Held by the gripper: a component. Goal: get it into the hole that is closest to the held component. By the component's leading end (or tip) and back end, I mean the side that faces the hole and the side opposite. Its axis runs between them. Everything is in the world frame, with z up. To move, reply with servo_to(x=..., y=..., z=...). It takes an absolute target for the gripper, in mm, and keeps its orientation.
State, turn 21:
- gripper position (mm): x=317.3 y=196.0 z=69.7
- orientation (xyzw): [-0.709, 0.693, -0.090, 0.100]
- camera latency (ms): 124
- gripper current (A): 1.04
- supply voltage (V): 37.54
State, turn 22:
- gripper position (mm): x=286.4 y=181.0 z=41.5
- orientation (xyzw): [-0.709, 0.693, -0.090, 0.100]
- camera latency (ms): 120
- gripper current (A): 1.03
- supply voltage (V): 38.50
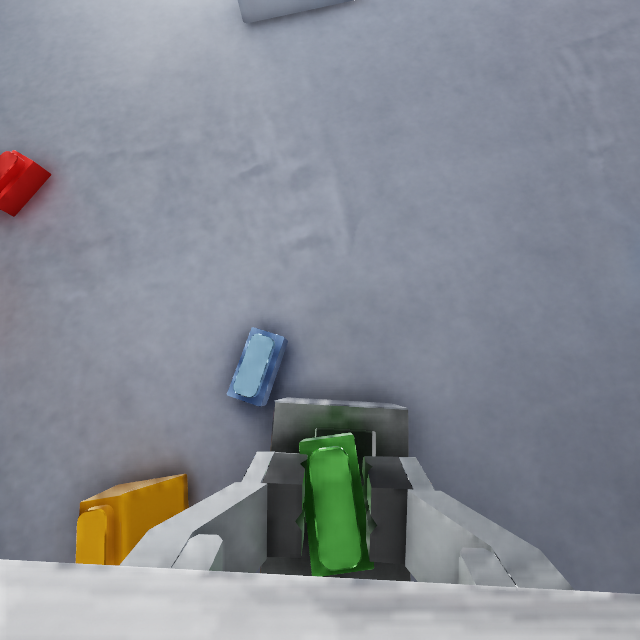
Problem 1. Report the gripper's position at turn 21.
x=317.3 y=196.0 z=69.7
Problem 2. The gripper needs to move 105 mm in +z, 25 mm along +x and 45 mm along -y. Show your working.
Now at x=286.4 y=181.0 z=41.5
Move by x=25.0 y=-45.0 z=105.0
x: 286.4 + 25.0 = 311.4
y: 181.0 - 45.0 = 136.0
z: 41.5 + 105.0 = 146.5
Answer: servo_to(x=311.4, y=136.0, z=146.5)
